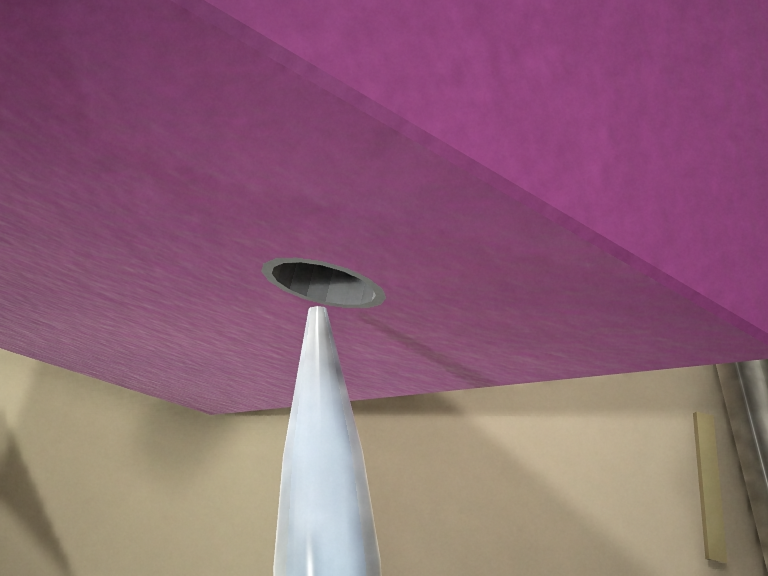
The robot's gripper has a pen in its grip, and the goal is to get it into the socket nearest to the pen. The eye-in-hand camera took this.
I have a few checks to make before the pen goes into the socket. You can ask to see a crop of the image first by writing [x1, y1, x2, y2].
[70, 126, 520, 576]
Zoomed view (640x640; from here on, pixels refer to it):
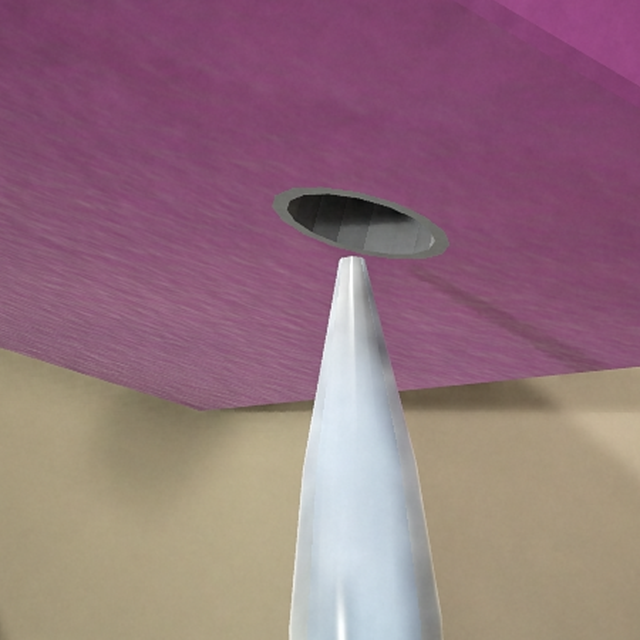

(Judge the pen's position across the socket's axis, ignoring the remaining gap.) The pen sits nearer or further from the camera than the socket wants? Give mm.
Further, 2.1 mm.
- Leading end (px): [352, 260]
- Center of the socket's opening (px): [360, 225]
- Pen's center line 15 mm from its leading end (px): [361, 499]
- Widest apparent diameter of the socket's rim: 150 px
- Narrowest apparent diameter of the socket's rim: 49 px
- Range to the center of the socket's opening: 7.3 cm
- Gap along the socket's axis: 1.7 mm
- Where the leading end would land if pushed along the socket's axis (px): [358, 235]
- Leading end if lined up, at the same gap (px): [354, 250]
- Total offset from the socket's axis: 2.1 mm
